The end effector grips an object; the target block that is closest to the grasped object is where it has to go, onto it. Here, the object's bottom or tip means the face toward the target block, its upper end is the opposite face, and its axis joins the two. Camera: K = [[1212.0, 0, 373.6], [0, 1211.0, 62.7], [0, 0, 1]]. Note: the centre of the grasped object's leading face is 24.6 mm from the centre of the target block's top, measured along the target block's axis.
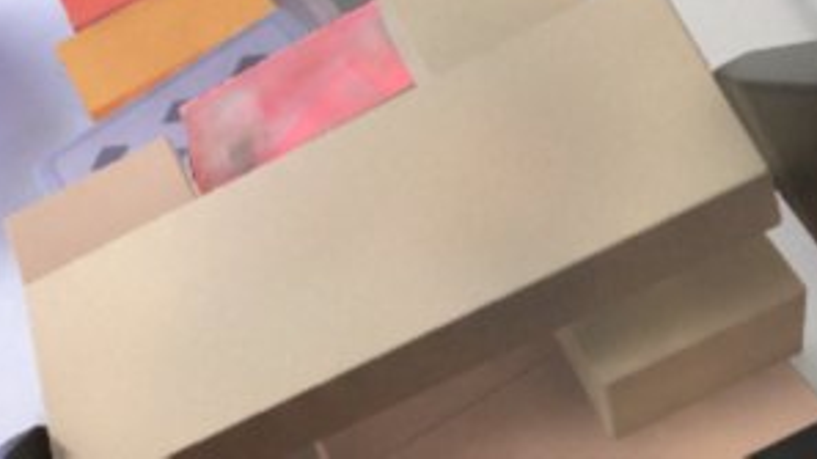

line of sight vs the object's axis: 26°
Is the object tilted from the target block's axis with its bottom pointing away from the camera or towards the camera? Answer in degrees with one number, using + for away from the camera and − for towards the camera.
10
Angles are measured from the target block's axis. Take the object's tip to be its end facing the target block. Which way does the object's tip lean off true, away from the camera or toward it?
Away
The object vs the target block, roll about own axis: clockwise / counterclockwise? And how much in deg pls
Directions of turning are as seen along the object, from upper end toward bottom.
10° clockwise
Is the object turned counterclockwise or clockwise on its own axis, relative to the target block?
clockwise
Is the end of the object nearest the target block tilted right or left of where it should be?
right
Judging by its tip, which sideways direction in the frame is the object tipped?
Right
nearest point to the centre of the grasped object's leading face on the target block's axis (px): [370, 226]
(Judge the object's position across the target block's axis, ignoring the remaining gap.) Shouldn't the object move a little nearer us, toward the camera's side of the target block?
No
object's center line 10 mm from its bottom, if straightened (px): [388, 227]
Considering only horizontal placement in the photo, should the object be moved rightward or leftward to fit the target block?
It should be moved leftward.
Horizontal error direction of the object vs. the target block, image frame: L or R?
R
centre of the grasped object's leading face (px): [408, 277]
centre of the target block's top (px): [414, 332]
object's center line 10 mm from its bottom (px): [375, 248]
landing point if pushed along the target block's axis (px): [450, 381]
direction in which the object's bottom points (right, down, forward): [0.36, 0.44, 0.82]
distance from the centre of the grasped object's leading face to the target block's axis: 8.5 mm
